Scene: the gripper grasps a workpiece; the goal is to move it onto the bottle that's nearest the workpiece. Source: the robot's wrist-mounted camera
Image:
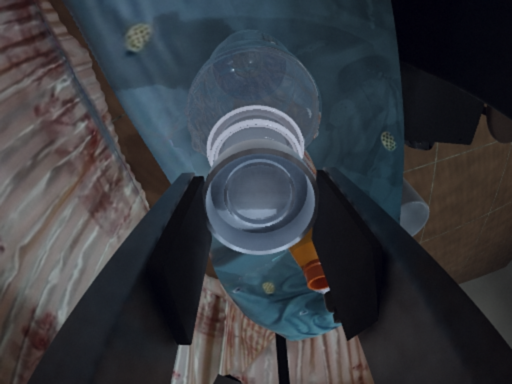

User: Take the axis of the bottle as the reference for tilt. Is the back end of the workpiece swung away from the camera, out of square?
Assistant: No

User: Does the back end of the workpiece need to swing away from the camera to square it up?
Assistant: Yes
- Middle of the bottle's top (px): (257, 172)
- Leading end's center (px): (259, 189)
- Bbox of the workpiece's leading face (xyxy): [206, 138, 310, 233]
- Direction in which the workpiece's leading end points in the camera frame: [-0.03, -0.41, 0.91]

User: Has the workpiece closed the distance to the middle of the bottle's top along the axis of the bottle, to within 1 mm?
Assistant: No
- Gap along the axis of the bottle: 10.0 mm
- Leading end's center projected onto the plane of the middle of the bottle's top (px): (257, 172)
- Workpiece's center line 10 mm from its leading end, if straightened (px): (260, 210)
